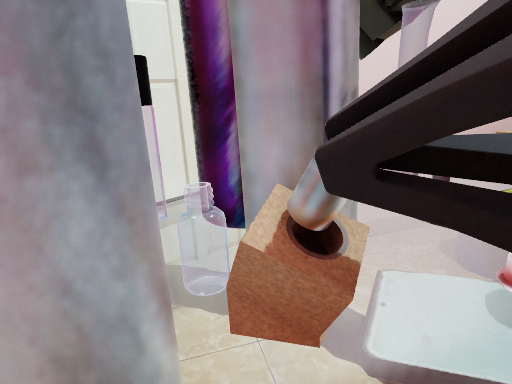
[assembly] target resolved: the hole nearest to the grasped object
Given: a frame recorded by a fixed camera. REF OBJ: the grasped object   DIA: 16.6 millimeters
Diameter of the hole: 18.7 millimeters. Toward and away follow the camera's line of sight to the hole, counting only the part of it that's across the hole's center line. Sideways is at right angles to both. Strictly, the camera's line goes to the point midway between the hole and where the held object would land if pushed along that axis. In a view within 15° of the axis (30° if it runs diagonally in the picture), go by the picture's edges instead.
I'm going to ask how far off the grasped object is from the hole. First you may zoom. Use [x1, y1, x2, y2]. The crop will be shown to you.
[240, 170, 370, 300]
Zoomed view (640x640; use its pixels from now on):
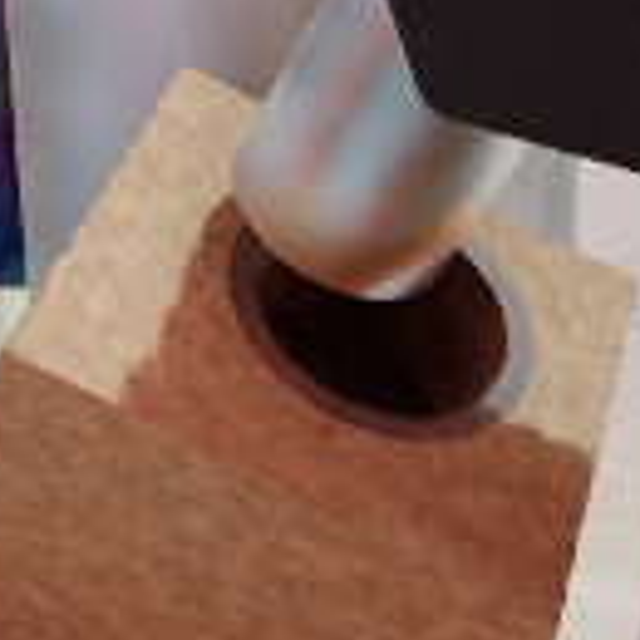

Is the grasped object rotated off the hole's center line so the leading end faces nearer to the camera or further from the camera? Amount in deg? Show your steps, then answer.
Leading end at [338, 208]
10 mm back along its center line: [402, 110]
If it were straight, that would be at [386, 111]
The difference has a component of 9.8 px further from the camera
At about 9.47 px/mm, that's 9.8 / 9.47 = 1.0 mm
Its tail end leans asin(1.0 / 10) = 6° that way, so its leading end points nearer to the camera
=> Nearer, 6 deg

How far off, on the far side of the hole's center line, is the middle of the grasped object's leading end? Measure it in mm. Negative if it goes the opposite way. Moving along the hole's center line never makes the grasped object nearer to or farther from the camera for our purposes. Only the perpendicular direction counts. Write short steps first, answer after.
Leading end at [338, 208], hole at [381, 304]
Gap along the axis ≈ 3.2 mm
Pushed straight in, it lands at [324, 236]
Its miss has a component of 32.8 px further from the camera
Scale that way ≈ 9.86 px/mm
Offset = 32.8 / 9.86 = 3.3 mm
=> 3.3

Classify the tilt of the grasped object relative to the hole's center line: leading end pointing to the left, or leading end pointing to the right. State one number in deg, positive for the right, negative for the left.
-5

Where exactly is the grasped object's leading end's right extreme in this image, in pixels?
[439, 270]

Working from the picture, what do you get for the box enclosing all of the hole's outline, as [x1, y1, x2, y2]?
[254, 203, 507, 416]

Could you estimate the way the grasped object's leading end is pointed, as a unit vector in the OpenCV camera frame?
[-0.33, 0.70, 0.63]

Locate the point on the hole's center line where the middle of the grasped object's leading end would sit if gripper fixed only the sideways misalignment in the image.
[397, 276]
